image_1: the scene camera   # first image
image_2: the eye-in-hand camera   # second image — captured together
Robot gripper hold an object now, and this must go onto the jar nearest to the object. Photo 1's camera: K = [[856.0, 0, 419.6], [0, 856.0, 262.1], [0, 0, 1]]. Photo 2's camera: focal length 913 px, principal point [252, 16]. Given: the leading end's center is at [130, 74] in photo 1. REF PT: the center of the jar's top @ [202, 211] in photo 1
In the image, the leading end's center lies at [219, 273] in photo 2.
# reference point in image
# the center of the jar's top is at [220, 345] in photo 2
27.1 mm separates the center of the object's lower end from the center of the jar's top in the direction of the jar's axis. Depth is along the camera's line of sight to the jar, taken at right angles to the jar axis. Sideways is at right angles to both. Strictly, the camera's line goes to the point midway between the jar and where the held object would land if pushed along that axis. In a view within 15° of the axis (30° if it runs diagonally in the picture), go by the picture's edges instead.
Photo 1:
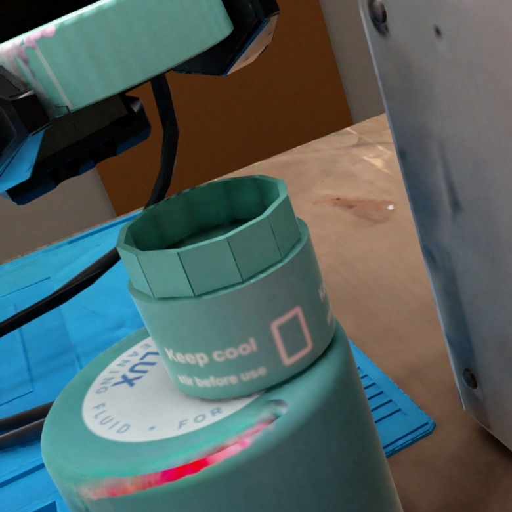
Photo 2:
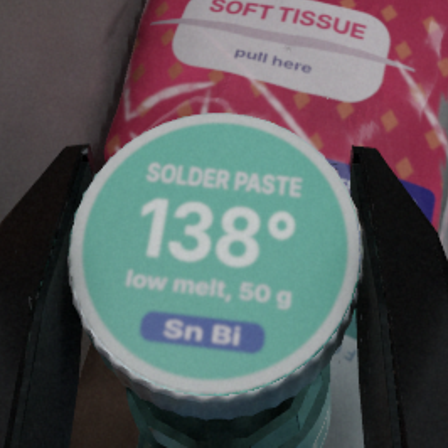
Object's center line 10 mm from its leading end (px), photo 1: [100, 17]
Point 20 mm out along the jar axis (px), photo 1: [163, 108]
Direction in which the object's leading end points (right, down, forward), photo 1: [0.36, 0.84, 0.40]
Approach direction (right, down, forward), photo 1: [0.23, 0.87, 0.45]
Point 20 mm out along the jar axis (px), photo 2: [203, 292]
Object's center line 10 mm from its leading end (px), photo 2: [216, 247]
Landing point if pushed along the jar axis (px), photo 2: [239, 347]
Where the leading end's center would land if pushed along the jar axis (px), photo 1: [187, 218]
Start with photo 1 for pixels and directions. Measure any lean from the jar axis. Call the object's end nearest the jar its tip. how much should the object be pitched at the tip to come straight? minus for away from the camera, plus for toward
-5°
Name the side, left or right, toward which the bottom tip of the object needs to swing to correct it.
left
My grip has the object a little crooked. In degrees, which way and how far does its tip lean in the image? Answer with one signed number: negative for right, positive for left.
-7°
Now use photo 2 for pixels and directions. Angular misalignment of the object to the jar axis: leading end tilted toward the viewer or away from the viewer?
Away
